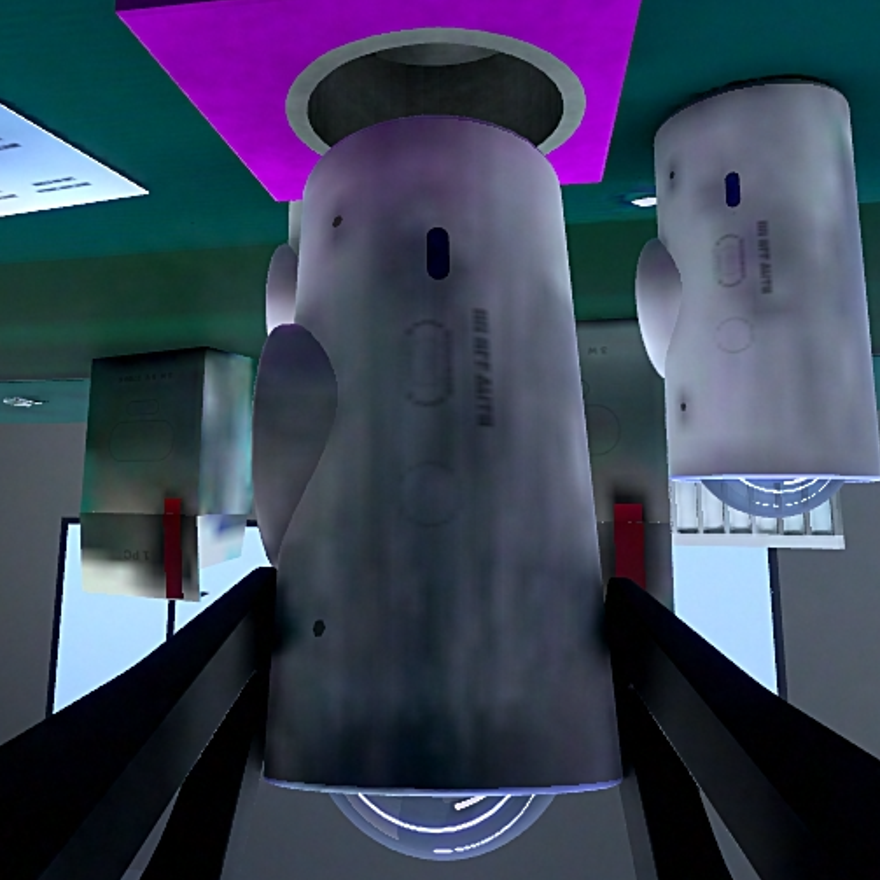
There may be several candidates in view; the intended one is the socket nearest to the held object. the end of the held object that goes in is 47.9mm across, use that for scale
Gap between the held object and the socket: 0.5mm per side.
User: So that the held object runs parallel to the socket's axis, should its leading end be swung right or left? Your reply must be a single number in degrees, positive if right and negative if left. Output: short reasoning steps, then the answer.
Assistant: Leading end at (430, 202)
50 mm back along its center line: (435, 455)
If it were straight, that would be at (430, 469)
The difference has a component of 5.0 px right
At about 5.91 px/mm, that's 5.0 / 5.91 = 0.8 mm
Its tail end leans asin(0.8 / 50) = 1° that way, so its leading end points left
Answer: 1
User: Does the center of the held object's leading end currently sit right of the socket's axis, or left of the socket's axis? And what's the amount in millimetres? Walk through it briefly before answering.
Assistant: Leading end at (430, 202), socket at (434, 119)
Gap along the axis ≈ 16.9 mm
Pushed straight in, it lands at (431, 118)
Its miss has a component of 3.2 px left
Scale that way ≈ 5.2 px/mm
Offset = 3.2 / 5.2 = 0.6 mm
Answer: left, 0.6 mm
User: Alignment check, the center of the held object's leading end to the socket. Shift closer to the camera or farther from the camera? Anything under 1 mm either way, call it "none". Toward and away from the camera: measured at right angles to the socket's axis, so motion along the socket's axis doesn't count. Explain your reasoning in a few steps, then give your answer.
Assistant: Leading end at (430, 202), socket at (434, 119)
Gap along the axis ≈ 16.9 mm
Pushed straight in, it lands at (431, 118)
Its miss has a component of 0.4 px closer to the camera
Scale that way ≈ 2.6 px/mm
Offset = 0.4 / 2.6 = 0.2 mm
Answer: none
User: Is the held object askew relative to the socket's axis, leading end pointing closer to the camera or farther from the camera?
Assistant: farther
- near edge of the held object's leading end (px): (430, 109)
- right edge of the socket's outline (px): (562, 117)
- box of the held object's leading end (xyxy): [304, 109, 558, 270]
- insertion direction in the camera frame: [0.01, -0.99, 0.16]
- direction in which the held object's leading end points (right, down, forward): [0.00, -0.91, 0.41]
